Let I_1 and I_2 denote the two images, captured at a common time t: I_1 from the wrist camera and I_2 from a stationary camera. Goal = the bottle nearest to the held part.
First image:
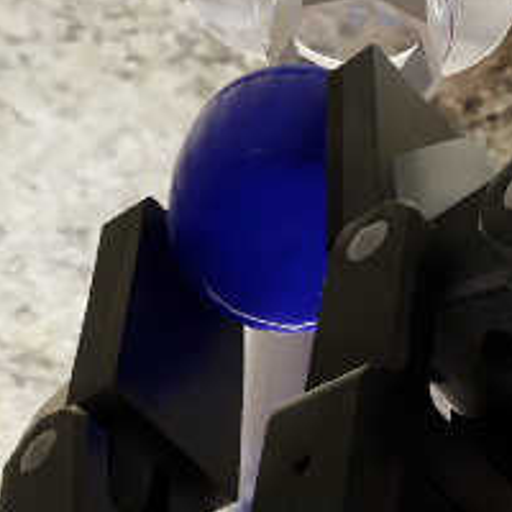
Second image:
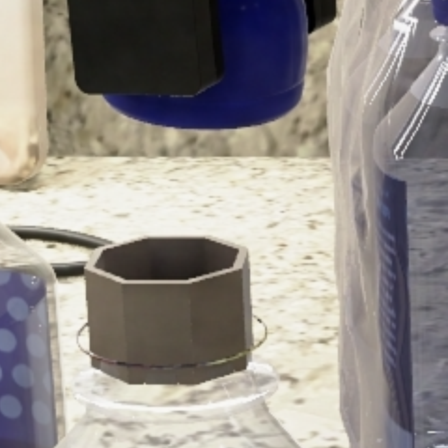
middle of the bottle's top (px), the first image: (355, 70)
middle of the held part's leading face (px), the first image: (299, 164)
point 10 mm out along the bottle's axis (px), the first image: (353, 107)
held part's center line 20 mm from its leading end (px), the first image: (284, 241)
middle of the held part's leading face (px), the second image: (200, 99)
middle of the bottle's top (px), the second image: (166, 258)
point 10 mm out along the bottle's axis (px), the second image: (162, 197)
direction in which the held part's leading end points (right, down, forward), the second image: [0.03, 0.94, 0.33]
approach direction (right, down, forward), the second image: [0.10, 0.97, 0.23]
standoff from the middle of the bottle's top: 25 mm
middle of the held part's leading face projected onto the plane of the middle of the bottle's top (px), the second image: (208, 251)
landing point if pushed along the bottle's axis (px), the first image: (308, 67)
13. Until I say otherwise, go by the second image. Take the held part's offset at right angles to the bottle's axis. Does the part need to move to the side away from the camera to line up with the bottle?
No
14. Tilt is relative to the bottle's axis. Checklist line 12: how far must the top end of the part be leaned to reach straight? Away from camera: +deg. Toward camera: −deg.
5°
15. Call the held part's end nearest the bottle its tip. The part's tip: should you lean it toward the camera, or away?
toward
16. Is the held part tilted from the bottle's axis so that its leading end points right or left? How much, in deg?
left, 5 degrees
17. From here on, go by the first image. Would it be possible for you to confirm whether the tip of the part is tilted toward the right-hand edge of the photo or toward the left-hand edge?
It is tilted toward the right-hand edge.
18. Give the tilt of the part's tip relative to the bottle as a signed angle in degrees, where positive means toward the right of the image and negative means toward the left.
+3°
